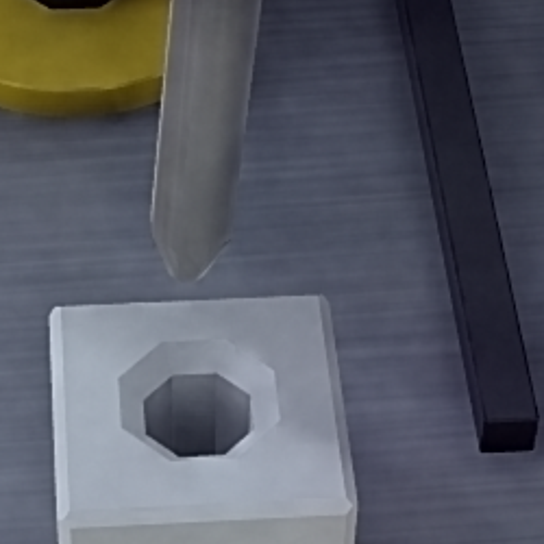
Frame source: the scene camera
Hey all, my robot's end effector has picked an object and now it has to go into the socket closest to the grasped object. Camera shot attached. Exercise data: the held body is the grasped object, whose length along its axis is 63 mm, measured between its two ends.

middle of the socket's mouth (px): (199, 398)
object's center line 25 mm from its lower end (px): (214, 15)
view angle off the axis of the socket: 41°
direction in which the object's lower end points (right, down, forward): [-0.08, 0.69, 0.72]
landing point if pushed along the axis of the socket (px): (185, 408)
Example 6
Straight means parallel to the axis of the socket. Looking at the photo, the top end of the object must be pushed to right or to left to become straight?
left
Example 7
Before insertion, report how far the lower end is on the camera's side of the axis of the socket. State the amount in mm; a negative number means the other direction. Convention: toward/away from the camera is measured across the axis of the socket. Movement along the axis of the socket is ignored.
1.0
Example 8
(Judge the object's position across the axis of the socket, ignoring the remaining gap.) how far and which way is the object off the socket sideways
1.1 mm left
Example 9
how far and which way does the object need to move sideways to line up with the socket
1.1 mm right
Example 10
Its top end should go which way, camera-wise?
Toward the camera.
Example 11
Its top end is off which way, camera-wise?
Away from the camera.
